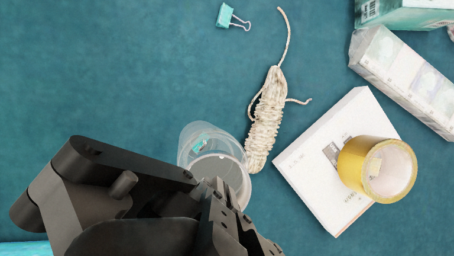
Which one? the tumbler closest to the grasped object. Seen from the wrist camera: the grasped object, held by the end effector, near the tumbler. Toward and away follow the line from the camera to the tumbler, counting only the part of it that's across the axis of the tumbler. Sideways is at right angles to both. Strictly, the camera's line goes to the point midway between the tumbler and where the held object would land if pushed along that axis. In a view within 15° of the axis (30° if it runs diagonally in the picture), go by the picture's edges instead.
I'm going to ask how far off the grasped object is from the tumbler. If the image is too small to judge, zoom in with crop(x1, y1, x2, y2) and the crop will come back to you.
crop(160, 120, 270, 230)
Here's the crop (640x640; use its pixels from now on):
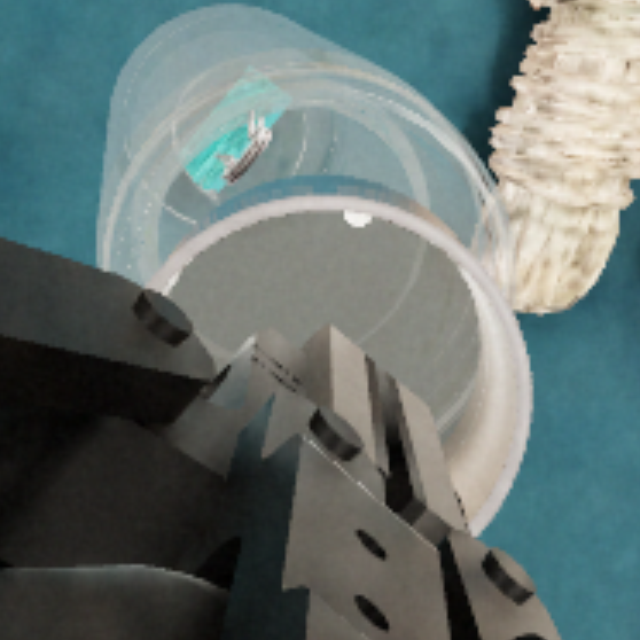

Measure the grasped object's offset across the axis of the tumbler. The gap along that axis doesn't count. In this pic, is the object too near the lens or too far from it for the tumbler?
Too far

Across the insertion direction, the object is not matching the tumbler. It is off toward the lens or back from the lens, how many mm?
Back from the lens, 1.7 mm.

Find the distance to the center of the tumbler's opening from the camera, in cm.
20.6 cm

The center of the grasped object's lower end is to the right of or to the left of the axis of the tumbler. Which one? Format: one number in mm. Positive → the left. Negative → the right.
3.7

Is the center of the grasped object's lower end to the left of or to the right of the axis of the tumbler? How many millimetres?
3.7 mm left

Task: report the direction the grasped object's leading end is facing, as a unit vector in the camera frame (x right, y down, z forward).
[-0.06, -0.09, 0.99]

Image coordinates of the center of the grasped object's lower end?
(320, 347)

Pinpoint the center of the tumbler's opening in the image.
(319, 286)

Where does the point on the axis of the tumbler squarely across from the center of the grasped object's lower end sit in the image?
(339, 323)

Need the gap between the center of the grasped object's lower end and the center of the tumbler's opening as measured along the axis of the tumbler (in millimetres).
19.6

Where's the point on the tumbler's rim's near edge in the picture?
(237, 125)
